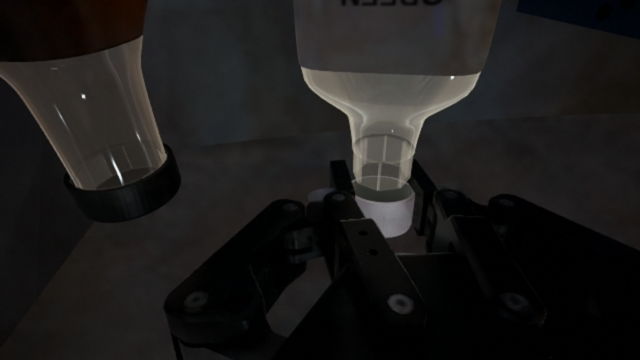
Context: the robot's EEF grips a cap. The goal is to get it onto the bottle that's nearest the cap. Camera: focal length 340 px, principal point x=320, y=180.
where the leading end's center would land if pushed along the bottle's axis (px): x=381, y=178
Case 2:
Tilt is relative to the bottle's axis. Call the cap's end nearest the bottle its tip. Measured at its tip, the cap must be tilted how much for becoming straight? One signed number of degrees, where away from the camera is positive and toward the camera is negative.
-11.2°
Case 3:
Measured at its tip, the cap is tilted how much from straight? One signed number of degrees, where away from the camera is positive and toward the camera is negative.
+11.2°
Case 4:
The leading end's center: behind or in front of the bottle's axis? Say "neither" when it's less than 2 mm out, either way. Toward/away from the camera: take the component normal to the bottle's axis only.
in front
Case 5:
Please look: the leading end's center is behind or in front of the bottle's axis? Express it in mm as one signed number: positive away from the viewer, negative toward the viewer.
-3
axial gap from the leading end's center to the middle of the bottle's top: 6 mm
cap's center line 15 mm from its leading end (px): x=378, y=217
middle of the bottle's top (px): x=381, y=174
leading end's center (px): x=380, y=188
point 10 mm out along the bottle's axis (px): x=379, y=192
